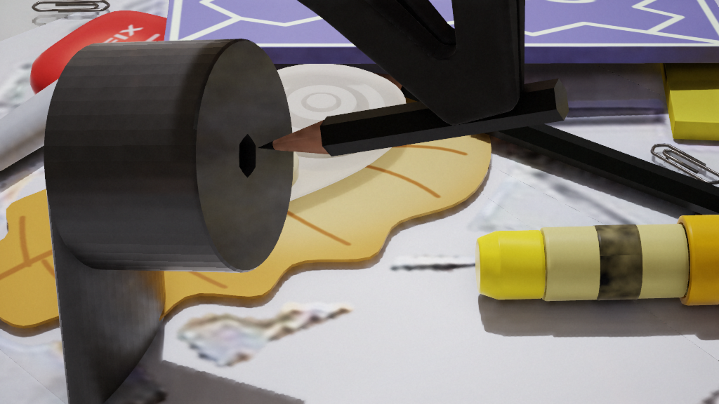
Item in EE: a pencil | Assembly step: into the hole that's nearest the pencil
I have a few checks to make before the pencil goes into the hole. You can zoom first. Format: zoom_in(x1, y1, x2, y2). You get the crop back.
zoom_in(180, 40, 420, 280)
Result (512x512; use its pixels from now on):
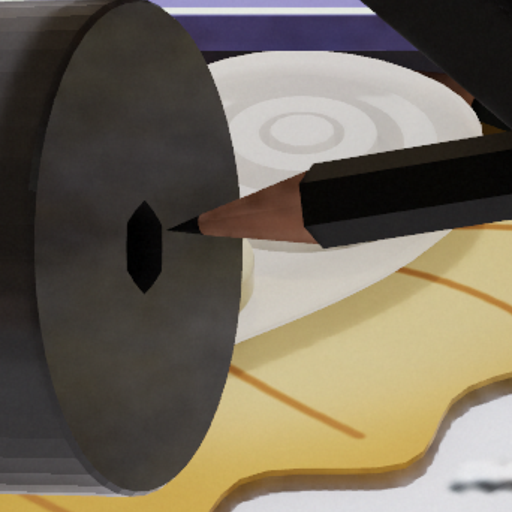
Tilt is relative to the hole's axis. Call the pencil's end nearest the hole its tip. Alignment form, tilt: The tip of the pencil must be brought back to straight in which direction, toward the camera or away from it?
The tip must be brought back 4° toward the camera.
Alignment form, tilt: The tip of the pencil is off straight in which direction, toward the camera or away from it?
The tip is off straight by 4° away from the camera.
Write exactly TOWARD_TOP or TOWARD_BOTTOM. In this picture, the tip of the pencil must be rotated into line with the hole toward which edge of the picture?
TOWARD_TOP
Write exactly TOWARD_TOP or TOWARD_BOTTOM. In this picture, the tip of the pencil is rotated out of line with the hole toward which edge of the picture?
TOWARD_BOTTOM
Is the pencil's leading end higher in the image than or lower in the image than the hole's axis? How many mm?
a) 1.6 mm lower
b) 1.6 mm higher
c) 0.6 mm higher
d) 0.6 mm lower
b
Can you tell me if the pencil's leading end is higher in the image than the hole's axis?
yes
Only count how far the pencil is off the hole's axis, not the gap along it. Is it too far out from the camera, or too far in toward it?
Too far in toward the camera, 1.0 mm.
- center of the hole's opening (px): (144, 247)
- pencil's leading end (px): (165, 230)
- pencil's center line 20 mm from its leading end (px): (356, 200)
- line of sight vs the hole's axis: 65°
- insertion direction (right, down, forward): [-0.93, -0.01, 0.37]
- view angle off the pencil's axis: 62°
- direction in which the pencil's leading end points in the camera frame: [-0.90, 0.13, 0.43]
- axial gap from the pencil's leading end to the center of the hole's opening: 2.7 mm
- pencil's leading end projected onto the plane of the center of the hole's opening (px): (139, 230)
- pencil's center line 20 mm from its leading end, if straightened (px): (364, 229)
